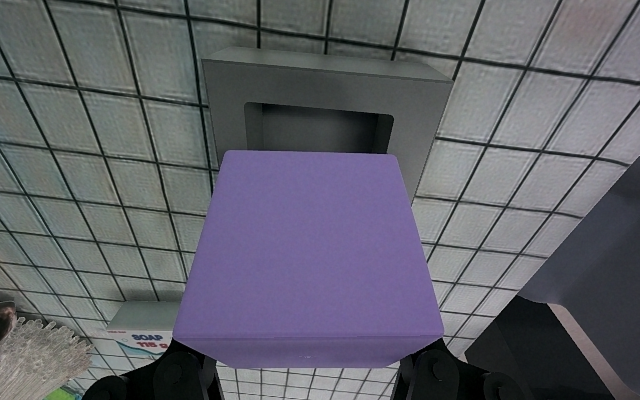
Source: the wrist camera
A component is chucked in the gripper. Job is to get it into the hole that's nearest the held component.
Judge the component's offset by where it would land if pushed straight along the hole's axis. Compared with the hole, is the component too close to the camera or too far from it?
Too far

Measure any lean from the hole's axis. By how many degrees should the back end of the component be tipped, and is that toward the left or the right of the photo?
4°, toward the left.

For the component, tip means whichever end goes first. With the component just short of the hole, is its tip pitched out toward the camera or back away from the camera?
Out toward the camera

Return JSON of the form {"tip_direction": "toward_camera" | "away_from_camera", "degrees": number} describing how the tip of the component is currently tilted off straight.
{"tip_direction": "toward_camera", "degrees": 16}

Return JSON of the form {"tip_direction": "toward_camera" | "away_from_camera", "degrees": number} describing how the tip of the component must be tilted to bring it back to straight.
{"tip_direction": "away_from_camera", "degrees": 16}

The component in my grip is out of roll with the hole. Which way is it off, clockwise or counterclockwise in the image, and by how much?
Counterclockwise, by 2°.

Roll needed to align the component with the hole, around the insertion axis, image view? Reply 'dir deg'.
cw 2

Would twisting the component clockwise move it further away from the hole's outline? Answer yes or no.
No
